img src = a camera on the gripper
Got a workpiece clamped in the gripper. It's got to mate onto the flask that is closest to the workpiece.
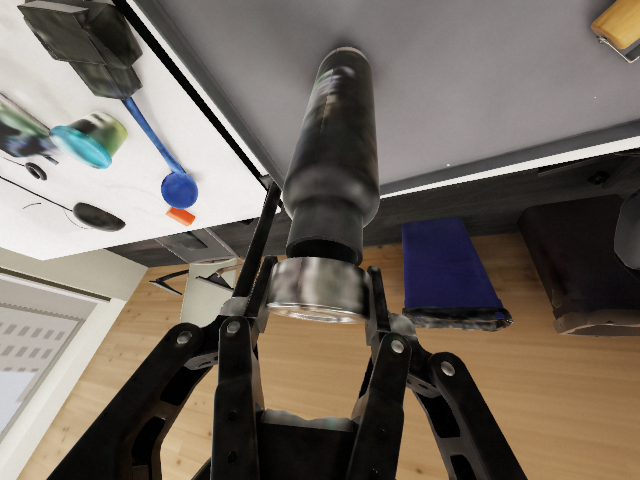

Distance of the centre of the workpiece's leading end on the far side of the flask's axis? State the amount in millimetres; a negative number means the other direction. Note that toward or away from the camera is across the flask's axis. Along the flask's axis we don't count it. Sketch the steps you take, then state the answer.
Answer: Leading end at (321,274), flask at (323,258)
Gap along the axis ≈ 11.4 mm
Pushed straight on, it lands at (323,257)
Its miss has a component of 0.2 px closer to the camera
Scale that way ≈ 0.75 px/mm
Offset = 0.2 / 0.75 = 0.3 mm
Answer: -0.3
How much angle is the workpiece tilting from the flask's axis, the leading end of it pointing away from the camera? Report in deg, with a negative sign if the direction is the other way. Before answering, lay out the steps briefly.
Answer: Leading end at (321,274)
20 mm back along its center line: (317,310)
If it were straight, that would be at (317,309)
The difference has a component of 0.9 px farther from the camera
At about 0.46 px/mm, that's 0.9 / 0.46 = 2.0 mm
Its rear end leans asin(2.0 / 20) = 6° that way, so its leading end points closer to the camera
Answer: -6
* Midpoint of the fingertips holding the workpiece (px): (321,265)
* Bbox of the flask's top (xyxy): [285, 236, 363, 274]
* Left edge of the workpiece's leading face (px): (274,269)
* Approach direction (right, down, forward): [0.11, -0.84, 0.54]
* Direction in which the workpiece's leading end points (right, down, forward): [0.10, -0.89, 0.45]
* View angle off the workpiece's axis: 73°
